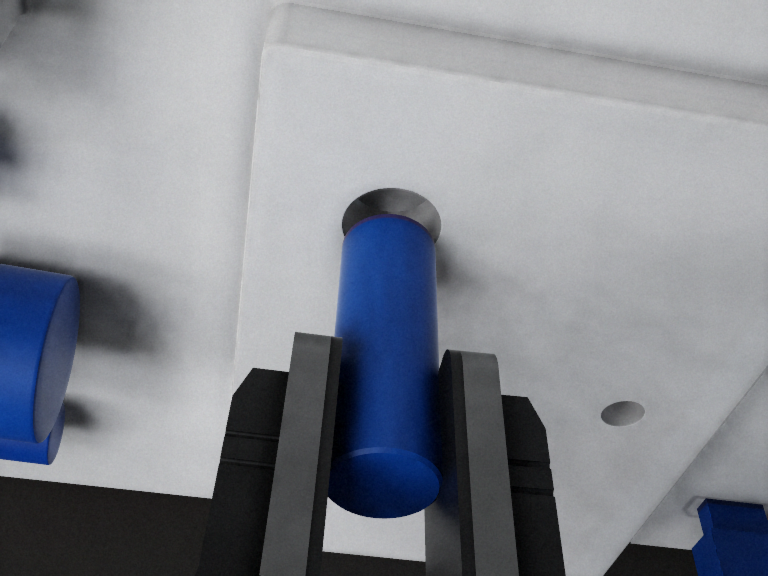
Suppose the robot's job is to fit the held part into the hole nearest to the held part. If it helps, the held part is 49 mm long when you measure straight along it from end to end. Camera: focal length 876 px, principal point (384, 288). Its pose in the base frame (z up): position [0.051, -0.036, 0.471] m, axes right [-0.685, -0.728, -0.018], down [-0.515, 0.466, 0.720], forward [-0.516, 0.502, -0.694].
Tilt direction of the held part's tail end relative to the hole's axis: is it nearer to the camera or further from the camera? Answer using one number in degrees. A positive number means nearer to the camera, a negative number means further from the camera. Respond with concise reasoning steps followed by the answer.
Leading end at (388, 248)
30 mm back along its center line: (385, 379)
If it were straight, that would be at (385, 386)
The difference has a component of 6.3 px nearer to the camera
At about 4.11 px/mm, that's 6.3 / 4.11 = 1.5 mm
Its tail end leans asin(1.5 / 30) = 3° that way, so its leading end points further from the camera
So: 3
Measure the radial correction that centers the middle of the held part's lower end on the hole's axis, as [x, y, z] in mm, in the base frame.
[2.9, -3.4, 0.0]
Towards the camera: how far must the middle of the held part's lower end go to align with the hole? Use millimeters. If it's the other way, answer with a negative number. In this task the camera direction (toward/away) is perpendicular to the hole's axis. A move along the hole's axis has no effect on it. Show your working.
Leading end at (388, 248), hole at (391, 226)
Gap along the axis ≈ 0.8 mm
Pushed straight in, it lands at (388, 245)
Its miss has a component of 18.9 px further from the camera
Scale that way ≈ 4.26 px/mm
Offset = 18.9 / 4.26 = 4.4 mm
So: 4.4
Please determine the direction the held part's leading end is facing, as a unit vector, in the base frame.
[-0.04, 0.03, -1.00]
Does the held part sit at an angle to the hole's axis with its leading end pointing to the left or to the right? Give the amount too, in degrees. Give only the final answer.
0°
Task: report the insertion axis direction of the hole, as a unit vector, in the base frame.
[0.00, 0.00, -1.00]
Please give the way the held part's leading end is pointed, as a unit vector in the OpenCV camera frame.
[0.02, -0.68, 0.73]
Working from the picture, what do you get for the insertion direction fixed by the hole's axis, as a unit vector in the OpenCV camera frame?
[0.02, -0.72, 0.69]
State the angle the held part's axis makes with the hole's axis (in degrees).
3
